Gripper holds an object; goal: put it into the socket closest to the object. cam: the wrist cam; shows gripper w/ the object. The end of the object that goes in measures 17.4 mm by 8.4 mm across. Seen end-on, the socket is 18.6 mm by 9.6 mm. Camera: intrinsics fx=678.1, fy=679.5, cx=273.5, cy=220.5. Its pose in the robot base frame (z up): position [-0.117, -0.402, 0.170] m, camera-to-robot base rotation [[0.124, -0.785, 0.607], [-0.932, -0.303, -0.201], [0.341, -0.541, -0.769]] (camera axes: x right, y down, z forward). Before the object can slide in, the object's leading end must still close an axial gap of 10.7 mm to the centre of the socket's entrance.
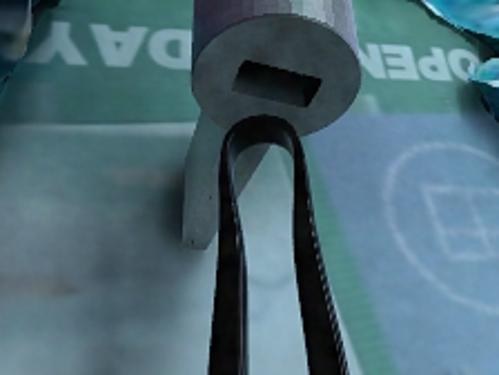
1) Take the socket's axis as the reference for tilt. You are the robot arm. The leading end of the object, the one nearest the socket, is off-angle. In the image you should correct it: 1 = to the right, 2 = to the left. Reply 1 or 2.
1

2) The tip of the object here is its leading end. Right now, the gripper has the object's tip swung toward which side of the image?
Left

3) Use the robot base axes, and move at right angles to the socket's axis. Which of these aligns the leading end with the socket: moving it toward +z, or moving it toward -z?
+z

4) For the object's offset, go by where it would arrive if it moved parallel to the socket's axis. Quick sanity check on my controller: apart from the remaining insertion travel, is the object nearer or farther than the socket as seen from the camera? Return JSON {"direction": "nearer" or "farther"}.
{"direction": "farther"}

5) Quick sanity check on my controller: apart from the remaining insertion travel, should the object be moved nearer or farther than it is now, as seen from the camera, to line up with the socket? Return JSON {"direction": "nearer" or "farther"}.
{"direction": "nearer"}

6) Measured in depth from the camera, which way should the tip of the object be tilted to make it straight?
Away from the camera

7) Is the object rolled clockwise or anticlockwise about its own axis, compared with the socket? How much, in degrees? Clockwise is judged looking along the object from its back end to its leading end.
24.9 deg anticlockwise

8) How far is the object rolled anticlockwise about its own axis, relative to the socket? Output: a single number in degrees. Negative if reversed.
24.9

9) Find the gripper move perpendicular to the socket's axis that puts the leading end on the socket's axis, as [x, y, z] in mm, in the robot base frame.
[0.6, -3.2, 2.6]

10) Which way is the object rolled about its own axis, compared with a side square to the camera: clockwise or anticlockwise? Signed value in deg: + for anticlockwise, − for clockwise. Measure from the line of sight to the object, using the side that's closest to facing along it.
2.8

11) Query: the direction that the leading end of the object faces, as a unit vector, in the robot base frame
[0.98, 0.22, 0.03]

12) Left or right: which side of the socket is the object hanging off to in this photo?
left

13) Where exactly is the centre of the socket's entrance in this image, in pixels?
(276, 84)

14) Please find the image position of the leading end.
(260, 126)

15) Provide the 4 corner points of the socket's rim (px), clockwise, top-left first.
(243, 59), (324, 79), (307, 108), (229, 90)

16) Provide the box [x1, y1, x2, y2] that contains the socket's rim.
[229, 59, 324, 108]

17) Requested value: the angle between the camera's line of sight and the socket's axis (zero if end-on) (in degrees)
44.4

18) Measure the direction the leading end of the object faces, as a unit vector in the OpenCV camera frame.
[-0.07, -0.85, 0.53]

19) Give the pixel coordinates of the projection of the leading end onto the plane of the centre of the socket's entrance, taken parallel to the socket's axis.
(258, 89)
